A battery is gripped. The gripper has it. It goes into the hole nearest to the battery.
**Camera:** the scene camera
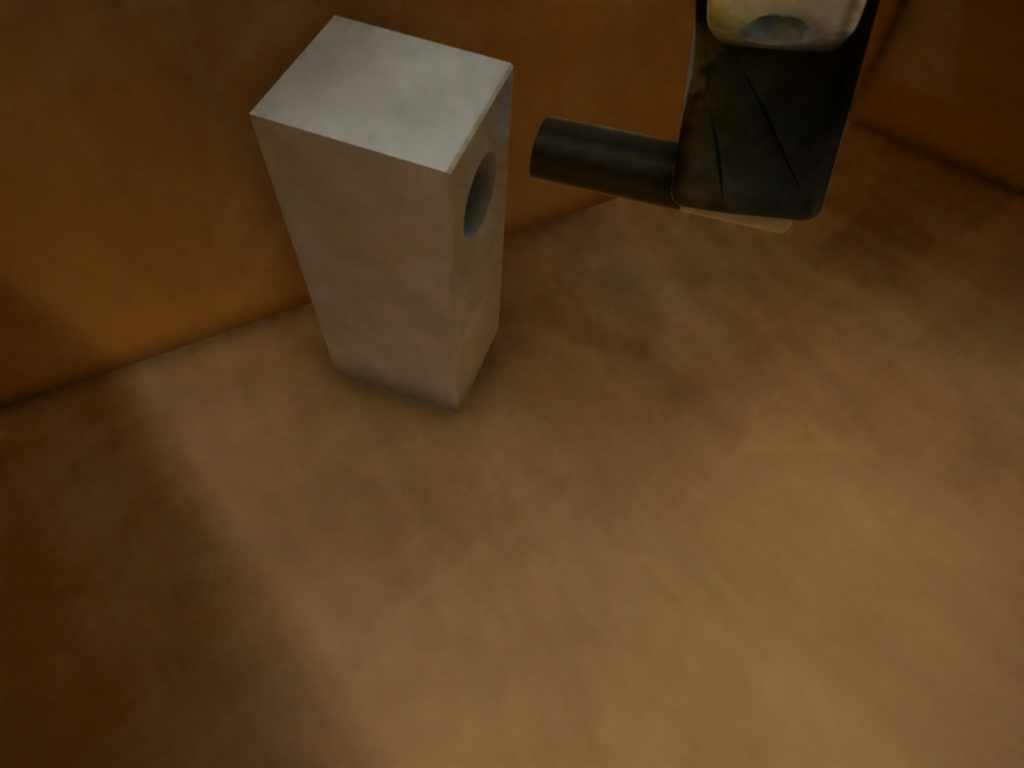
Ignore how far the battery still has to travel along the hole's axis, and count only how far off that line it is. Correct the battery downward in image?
Yes
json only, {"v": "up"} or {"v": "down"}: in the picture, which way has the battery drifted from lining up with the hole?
{"v": "up"}
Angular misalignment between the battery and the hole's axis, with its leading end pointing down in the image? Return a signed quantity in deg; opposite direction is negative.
3
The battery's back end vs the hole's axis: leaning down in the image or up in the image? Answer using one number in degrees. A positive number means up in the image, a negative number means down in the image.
3
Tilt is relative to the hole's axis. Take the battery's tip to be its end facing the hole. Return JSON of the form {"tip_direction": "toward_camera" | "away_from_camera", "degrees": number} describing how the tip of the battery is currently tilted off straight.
{"tip_direction": "away_from_camera", "degrees": 3}
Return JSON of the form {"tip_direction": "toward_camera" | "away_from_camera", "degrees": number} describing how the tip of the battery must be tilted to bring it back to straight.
{"tip_direction": "toward_camera", "degrees": 3}
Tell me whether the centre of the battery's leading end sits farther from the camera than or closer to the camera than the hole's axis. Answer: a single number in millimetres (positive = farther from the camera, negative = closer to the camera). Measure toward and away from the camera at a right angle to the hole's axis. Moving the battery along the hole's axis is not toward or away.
2.8
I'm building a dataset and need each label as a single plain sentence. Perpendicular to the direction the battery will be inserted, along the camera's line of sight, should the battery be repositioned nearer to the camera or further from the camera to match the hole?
It should be repositioned nearer to the camera.
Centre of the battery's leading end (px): (537, 146)
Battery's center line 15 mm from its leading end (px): (623, 165)
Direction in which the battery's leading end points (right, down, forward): [-0.94, -0.27, 0.19]
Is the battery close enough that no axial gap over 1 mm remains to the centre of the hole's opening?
No
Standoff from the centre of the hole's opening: 6.7 mm
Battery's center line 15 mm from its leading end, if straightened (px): (622, 171)
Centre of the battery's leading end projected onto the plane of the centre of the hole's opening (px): (500, 136)
